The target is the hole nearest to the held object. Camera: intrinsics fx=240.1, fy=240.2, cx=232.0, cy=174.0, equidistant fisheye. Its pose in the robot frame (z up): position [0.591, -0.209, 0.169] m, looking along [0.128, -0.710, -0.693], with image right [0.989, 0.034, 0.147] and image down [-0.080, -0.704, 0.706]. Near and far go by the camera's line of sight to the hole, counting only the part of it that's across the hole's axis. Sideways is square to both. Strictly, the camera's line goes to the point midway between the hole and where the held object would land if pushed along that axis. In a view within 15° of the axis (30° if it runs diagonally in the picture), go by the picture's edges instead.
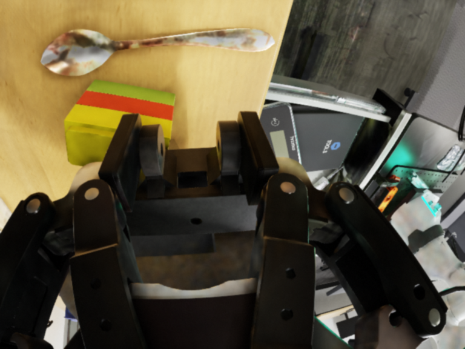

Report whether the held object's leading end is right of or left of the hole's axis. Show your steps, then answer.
Leading end at (195, 209), hole at (149, 230)
Gap along the axis ≈ 11.1 mm
Pushed straight in, it lands at (196, 220)
Its miss has a component of 48.6 px right
Scale that way ≈ 1.64 px/mm
Offset = 48.6 / 1.64 = 29.6 mm
Answer: right

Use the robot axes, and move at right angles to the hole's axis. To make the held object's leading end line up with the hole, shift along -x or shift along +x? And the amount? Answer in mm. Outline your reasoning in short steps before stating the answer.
Move right ≈ -29.6 mm, along [0.97, -0.01, -0.23]
Move farther from the camera ≈ 1.9 mm, along [-0.23, 0.00, -0.97]
x: -29.6 × 0.97 + 1.9 × -0.23 = -29.1 mm
Answer: -x, 29.1 mm

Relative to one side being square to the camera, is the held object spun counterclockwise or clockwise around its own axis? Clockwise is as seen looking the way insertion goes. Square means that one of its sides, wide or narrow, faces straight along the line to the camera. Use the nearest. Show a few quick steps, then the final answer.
Across its leading end, its midline runs from (130, 213) to (260, 204)
Square to the camera, that would run from (130, 215) to (260, 202)
So it's rolled about 2° clockwise
Answer: clockwise

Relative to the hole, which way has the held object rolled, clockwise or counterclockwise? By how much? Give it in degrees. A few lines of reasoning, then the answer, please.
Across its leading end, its midline runs from (130, 213) to (260, 204)
Matched to the hole, that would run from (130, 213) to (260, 204)
So it's rolled about 0°
Answer: 0°

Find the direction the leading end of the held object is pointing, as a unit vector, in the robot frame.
[-0.02, -1.00, 0.01]

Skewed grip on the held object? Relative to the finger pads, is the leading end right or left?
right

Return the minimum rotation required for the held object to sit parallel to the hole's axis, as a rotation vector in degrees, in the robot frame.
[1, 0, 1]

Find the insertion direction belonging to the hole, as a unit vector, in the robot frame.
[-0.01, -1.00, 0.00]

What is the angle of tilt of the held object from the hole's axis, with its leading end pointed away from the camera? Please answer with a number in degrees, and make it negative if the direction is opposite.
0

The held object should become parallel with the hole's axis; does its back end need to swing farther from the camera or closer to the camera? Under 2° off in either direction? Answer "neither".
neither

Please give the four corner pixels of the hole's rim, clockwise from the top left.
(97, 209), (210, 202), (216, 252), (87, 257)

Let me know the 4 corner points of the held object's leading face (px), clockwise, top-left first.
(134, 190), (254, 183), (267, 228), (127, 238)

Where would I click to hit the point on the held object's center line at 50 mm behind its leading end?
(189, 137)

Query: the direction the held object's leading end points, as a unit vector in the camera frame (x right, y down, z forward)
[-0.06, 0.71, 0.70]

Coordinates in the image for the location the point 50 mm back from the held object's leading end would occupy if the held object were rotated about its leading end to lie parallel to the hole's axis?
(188, 138)

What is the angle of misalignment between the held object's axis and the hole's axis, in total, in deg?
1°
